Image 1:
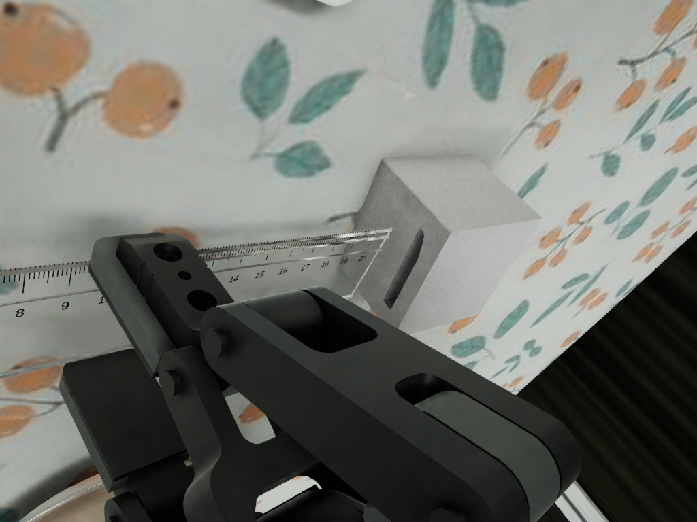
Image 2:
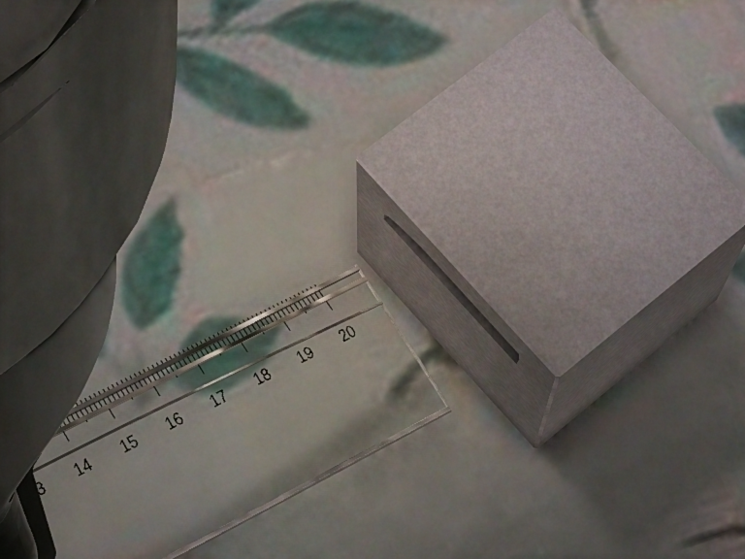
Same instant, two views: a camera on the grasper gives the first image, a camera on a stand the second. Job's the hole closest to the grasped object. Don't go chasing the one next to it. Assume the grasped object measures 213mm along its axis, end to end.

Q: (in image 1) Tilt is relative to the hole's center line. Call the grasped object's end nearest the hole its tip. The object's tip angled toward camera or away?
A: away
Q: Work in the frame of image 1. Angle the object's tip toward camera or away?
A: toward
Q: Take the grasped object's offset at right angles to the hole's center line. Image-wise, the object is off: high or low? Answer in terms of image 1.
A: High
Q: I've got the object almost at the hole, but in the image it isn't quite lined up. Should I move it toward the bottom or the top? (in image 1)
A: bottom
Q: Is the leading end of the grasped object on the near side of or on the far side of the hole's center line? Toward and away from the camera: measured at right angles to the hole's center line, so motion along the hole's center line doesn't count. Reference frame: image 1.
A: Far side
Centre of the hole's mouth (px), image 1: (404, 271)
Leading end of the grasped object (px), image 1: (371, 264)
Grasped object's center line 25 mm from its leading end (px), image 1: (327, 272)
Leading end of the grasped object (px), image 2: (405, 335)
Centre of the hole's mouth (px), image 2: (450, 285)
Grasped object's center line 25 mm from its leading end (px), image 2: (299, 390)
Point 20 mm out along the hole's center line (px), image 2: (374, 345)
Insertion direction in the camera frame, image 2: [0.77, -0.59, 0.24]
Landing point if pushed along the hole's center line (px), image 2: (450, 299)
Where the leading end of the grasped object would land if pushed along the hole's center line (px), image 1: (394, 260)
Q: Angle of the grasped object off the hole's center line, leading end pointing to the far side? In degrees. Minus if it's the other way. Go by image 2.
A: 5
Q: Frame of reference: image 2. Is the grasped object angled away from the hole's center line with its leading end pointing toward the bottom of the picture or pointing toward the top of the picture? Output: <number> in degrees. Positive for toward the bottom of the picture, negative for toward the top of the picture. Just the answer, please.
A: 10
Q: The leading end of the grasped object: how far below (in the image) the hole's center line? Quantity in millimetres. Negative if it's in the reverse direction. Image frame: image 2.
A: 2.3
